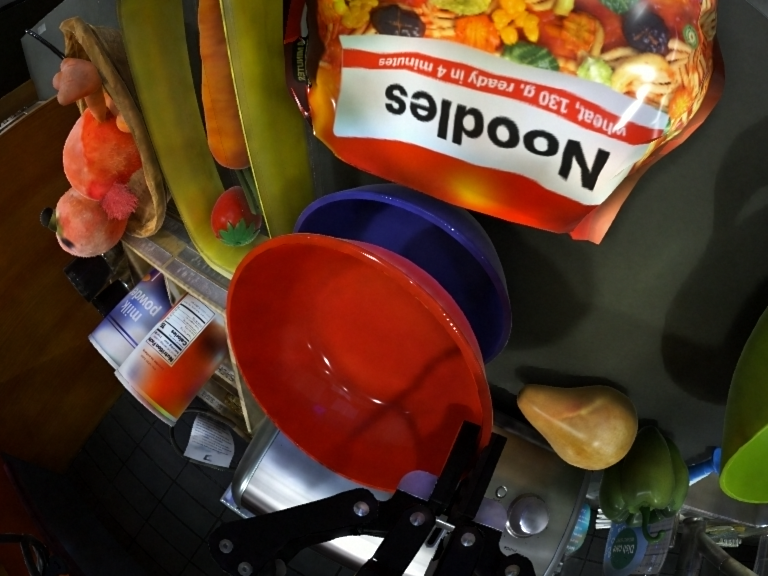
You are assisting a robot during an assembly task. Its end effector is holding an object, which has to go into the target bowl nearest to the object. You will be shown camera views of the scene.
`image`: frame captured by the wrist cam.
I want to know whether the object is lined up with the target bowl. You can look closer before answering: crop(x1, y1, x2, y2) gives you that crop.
crop(260, 130, 620, 490)
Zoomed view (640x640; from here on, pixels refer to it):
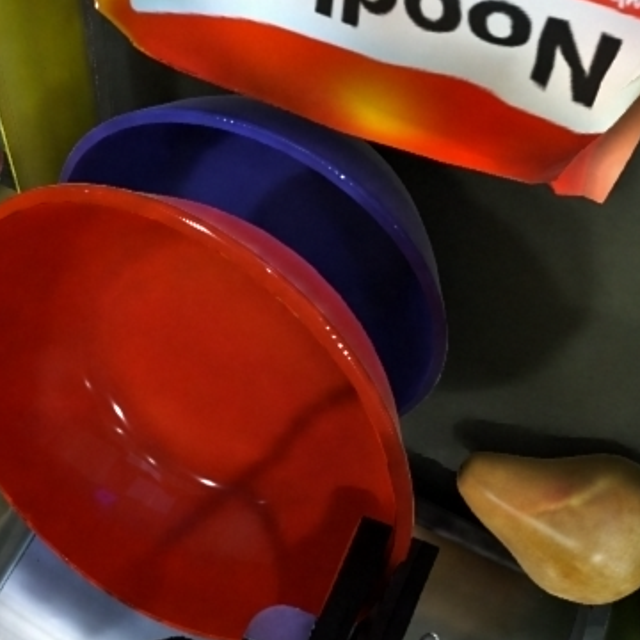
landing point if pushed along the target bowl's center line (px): [249, 319]
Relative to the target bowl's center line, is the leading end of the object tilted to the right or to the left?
right
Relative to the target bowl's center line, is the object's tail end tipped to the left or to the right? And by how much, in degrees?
left, 9°
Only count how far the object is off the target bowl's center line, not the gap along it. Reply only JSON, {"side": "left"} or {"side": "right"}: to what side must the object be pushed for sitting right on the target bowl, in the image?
{"side": "left"}
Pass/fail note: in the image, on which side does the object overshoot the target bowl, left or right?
Right
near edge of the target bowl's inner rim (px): [310, 166]
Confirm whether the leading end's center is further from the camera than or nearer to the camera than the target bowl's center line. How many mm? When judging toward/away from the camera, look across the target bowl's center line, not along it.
further, 1 mm
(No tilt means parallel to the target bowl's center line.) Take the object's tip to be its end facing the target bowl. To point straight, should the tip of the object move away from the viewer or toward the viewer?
toward
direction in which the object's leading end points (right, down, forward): [0.46, -0.37, 0.80]
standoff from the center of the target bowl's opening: 23 mm
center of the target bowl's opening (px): [229, 304]
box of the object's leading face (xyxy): [98, 230, 360, 488]
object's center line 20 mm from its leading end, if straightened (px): [184, 424]
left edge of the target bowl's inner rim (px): [62, 197]
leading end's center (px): [216, 373]
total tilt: 21°
